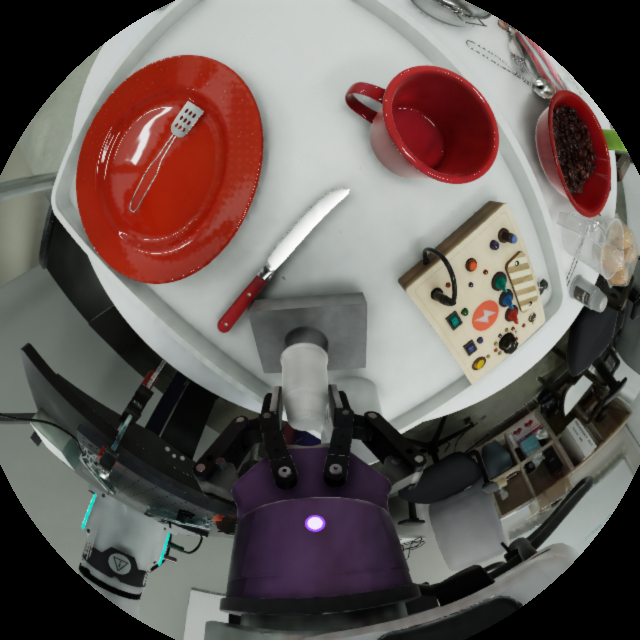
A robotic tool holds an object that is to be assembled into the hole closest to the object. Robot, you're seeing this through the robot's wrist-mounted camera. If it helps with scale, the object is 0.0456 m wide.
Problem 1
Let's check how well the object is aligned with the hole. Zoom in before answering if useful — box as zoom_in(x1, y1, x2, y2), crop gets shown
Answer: zoom_in(220, 260, 410, 450)
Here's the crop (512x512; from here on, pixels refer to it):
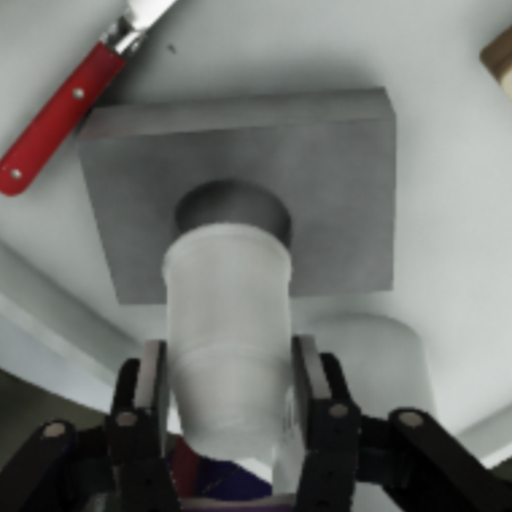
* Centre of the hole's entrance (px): [231, 231]
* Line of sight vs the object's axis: 47 degrees
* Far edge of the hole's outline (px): [227, 278]

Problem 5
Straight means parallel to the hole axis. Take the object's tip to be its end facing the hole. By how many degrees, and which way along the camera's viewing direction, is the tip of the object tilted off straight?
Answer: 8° toward the camera

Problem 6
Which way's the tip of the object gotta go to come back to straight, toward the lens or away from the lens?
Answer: Away
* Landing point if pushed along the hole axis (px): [231, 224]
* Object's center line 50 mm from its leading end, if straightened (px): [217, 372]

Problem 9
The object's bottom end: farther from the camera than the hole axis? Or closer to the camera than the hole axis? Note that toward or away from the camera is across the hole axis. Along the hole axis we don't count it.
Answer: Closer
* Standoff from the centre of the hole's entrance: 27.2 mm
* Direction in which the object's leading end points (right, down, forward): [-0.06, -0.62, 0.79]
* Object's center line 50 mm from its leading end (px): [230, 386]
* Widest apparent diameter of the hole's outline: 122 px
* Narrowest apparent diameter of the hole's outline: 99 px

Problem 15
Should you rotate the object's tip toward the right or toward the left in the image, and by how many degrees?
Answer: Toward the right, 5°
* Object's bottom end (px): [227, 268]
